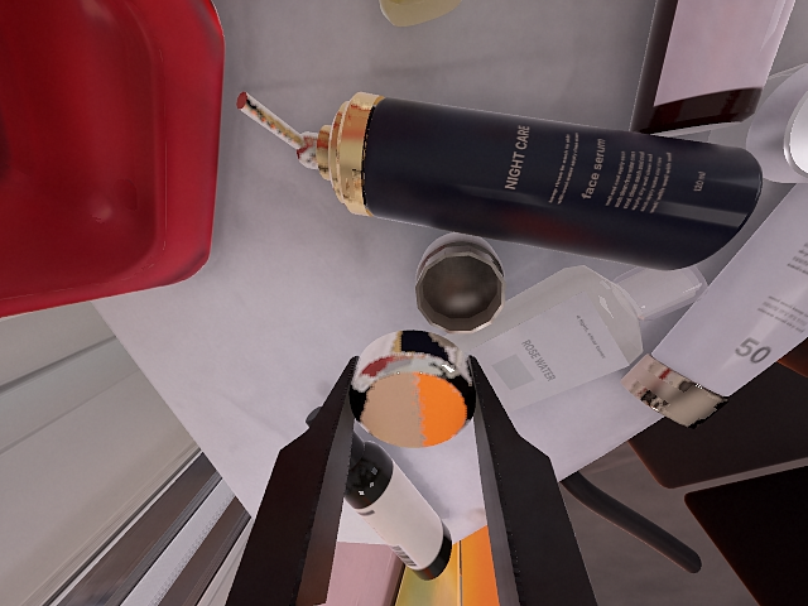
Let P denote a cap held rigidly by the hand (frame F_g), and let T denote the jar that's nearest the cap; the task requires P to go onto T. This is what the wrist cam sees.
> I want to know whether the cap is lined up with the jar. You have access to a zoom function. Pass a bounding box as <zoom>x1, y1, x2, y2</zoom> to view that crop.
<zoom>280, 170, 600, 490</zoom>
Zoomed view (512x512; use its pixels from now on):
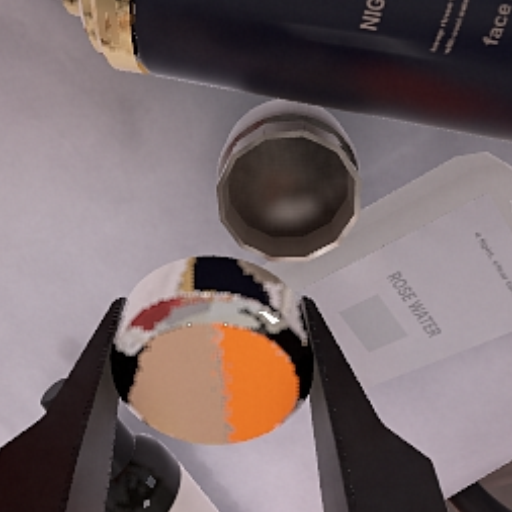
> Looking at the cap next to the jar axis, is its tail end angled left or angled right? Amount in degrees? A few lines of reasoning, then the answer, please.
Leading end at [212, 332]
10 mm back along its center line: [211, 368]
If it were straight, that would be at [205, 365]
The difference has a component of 6.3 px right
At about 5.06 px/mm, that's 6.3 / 5.06 = 1.2 mm
Its tail end leans asin(1.2 / 10) = 7° that way, so its leading end points left
=> Right, 7 degrees
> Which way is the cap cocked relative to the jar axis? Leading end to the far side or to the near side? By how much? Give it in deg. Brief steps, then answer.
If it were straight, the cap would be seen about 40° from end-on
It's seen about 44° from end-on
Its tail end leans 44 - 40 = 4° to the far side, so its leading end points to the near side
=> Near side, 4 degrees
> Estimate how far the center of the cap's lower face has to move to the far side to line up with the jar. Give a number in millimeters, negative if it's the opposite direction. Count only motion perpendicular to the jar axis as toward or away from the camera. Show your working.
Leading end at [212, 332], jar at [287, 200]
Gap along the axis ≈ 26.9 mm
Pushed straight on, it lands at [225, 268]
Its miss has a component of 73.7 px to the far side
Scale that way ≈ 3.38 px/mm
Offset = 73.7 / 3.38 = 21.8 mm
=> -21.8
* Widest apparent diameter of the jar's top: 146 px
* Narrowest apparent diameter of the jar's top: 131 px
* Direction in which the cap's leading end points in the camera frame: [0.05, -0.47, 0.88]
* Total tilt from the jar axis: 8 degrees
